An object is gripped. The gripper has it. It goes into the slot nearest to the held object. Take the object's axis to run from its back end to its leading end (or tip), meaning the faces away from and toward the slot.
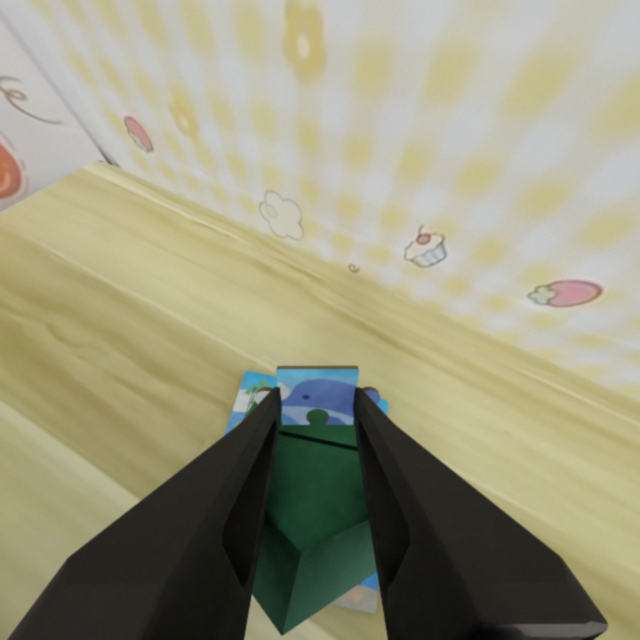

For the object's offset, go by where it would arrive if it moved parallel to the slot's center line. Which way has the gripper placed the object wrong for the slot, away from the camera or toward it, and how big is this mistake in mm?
Toward the camera, 3 mm.
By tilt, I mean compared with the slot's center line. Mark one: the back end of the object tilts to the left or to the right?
left
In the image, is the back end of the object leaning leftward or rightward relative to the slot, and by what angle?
Leftward, 8°
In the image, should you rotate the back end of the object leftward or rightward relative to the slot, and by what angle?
Rightward, 8°
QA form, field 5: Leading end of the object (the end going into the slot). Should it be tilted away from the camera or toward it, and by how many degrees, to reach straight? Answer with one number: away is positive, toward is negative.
-17°
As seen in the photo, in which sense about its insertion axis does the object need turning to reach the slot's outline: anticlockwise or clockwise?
clockwise
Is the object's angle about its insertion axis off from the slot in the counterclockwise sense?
Yes.
